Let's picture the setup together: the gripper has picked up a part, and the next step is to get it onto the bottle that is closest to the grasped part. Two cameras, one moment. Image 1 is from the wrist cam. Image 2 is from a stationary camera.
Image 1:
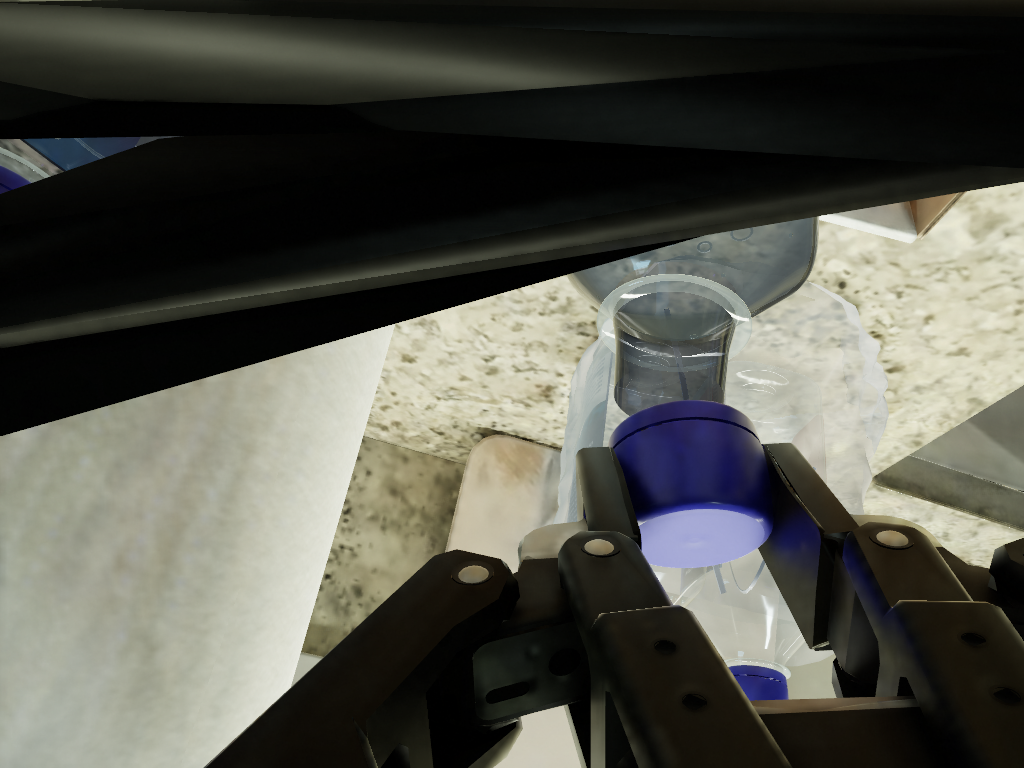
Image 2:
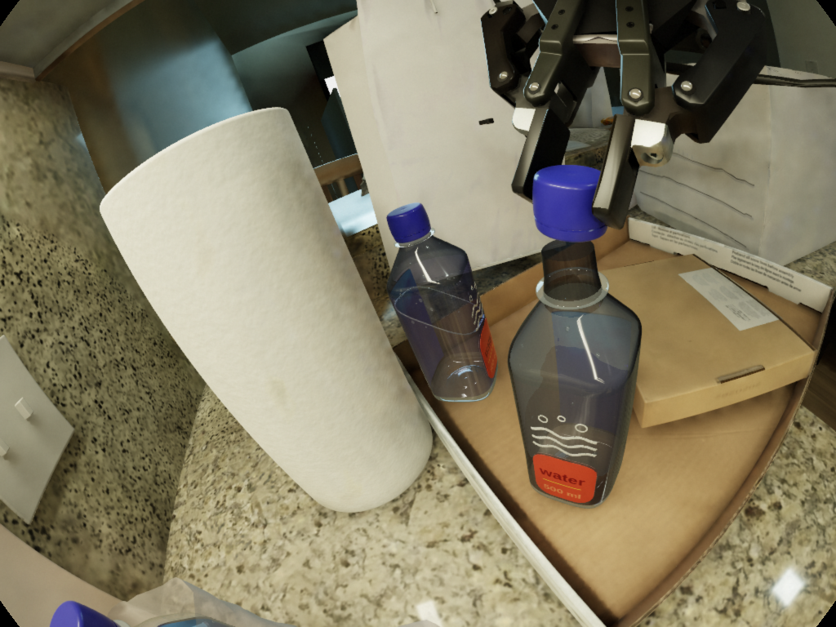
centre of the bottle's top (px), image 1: [668, 398]
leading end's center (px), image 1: [680, 439]
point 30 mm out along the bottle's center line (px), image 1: [659, 532]
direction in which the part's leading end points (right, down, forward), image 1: [0.00, -0.81, 0.58]
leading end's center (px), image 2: [571, 226]
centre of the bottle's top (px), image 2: [567, 248]
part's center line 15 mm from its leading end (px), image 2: [571, 190]
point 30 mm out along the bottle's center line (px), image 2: [555, 177]
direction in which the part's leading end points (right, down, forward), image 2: [0.19, 0.78, 0.60]
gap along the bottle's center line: 10 mm
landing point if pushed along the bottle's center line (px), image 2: [574, 248]
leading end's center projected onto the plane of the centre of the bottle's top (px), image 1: [683, 397]

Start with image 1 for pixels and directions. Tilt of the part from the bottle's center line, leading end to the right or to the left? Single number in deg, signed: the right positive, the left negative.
-9

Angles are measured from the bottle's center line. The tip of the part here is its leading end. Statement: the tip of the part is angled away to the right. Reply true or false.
false

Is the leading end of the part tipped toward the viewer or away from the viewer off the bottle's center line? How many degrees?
1 deg away

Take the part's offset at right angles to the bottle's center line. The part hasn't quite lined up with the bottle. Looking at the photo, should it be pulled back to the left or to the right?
It should be pulled back to the left.
